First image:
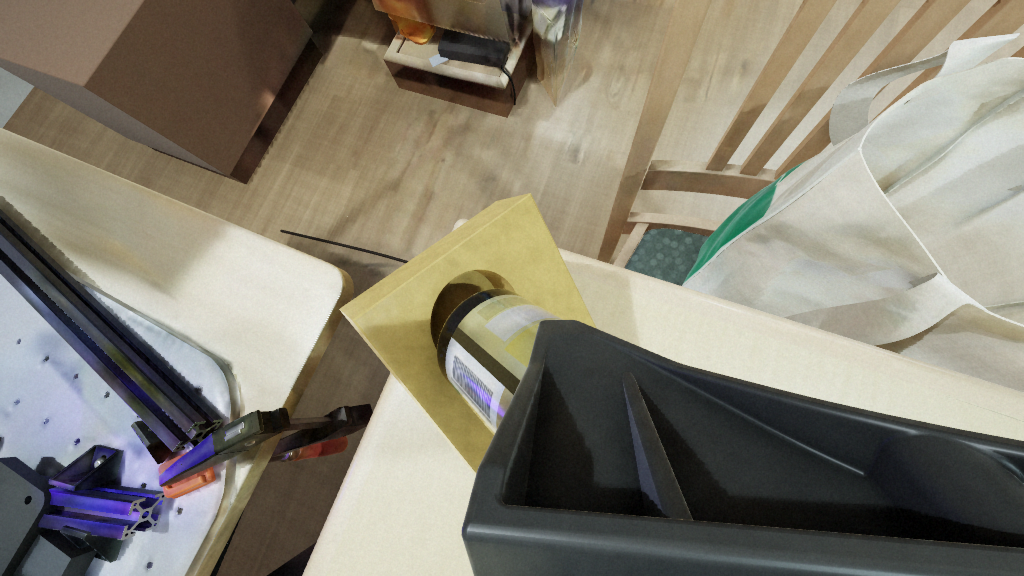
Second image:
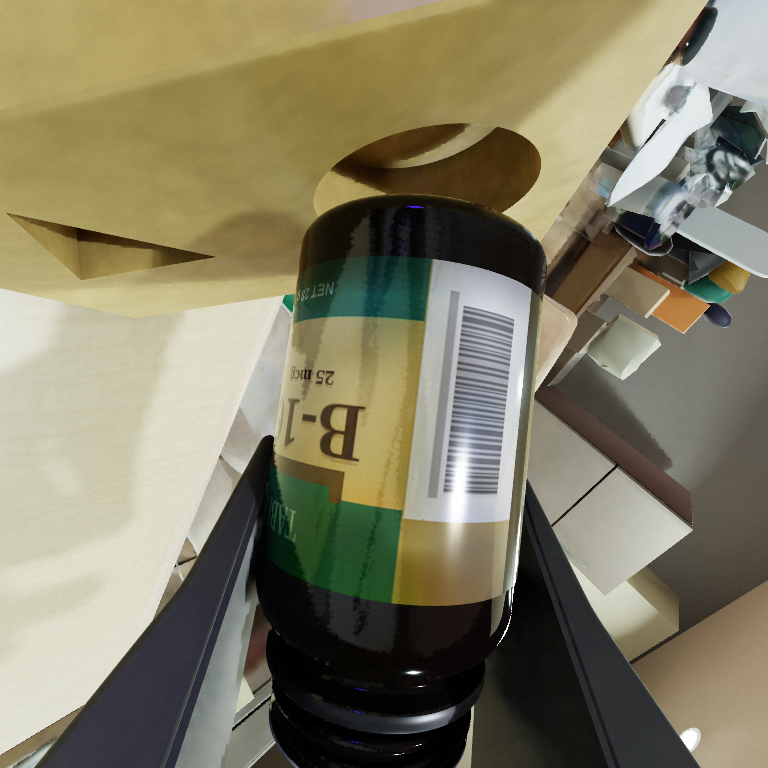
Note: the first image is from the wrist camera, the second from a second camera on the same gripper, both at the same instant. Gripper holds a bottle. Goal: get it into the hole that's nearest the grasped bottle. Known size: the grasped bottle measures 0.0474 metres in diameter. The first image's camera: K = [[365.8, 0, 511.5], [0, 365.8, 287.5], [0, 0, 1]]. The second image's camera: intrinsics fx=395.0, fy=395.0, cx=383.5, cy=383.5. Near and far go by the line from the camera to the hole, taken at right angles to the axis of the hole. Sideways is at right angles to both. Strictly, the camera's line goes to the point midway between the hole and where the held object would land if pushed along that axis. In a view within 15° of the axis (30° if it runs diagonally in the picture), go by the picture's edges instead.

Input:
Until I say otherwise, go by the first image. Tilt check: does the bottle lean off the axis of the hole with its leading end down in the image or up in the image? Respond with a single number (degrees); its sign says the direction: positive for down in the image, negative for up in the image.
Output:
-11
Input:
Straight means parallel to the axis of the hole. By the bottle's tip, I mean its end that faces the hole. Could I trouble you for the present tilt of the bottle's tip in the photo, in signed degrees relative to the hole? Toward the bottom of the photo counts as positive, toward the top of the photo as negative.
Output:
-11°
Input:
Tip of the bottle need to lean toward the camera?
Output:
No
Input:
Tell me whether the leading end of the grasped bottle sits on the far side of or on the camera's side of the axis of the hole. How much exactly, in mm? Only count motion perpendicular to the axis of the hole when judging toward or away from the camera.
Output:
2.3 mm to the camera's side
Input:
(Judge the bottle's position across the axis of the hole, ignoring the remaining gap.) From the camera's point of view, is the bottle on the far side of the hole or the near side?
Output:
The near side
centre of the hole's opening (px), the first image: [479, 320]
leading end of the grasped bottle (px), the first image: [484, 337]
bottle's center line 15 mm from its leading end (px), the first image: [503, 352]
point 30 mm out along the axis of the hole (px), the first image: [513, 331]
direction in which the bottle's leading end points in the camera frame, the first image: [-0.57, -0.31, 0.76]
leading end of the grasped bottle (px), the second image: [422, 251]
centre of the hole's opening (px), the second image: [424, 198]
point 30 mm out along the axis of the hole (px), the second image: [440, 334]
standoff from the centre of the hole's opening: 13.9 mm
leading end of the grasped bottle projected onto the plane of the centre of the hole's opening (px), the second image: [414, 184]
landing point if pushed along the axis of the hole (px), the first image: [470, 331]
